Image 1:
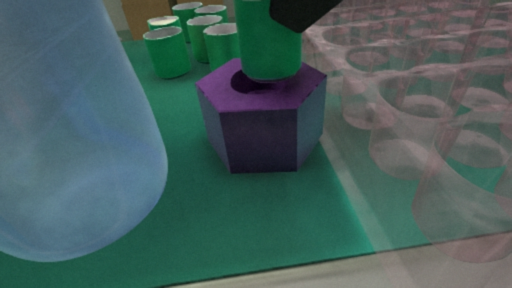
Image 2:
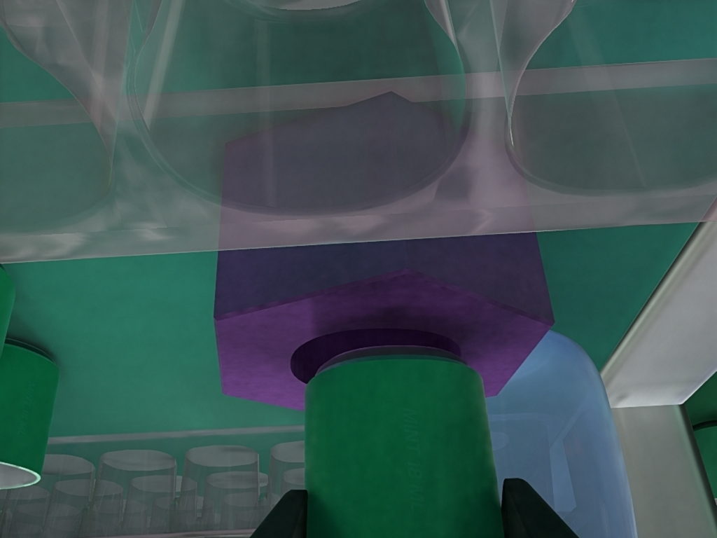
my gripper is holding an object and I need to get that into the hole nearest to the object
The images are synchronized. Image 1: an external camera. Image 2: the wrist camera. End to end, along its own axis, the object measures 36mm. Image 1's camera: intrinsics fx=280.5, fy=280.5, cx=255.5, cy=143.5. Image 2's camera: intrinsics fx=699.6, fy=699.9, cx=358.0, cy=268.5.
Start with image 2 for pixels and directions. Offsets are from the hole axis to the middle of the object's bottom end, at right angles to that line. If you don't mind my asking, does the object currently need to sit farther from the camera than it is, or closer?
farther
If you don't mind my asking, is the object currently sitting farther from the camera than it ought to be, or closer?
closer
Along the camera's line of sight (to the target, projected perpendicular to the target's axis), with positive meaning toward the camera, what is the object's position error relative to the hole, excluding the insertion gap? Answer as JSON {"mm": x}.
{"mm": 6}
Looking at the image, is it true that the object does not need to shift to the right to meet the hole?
Yes
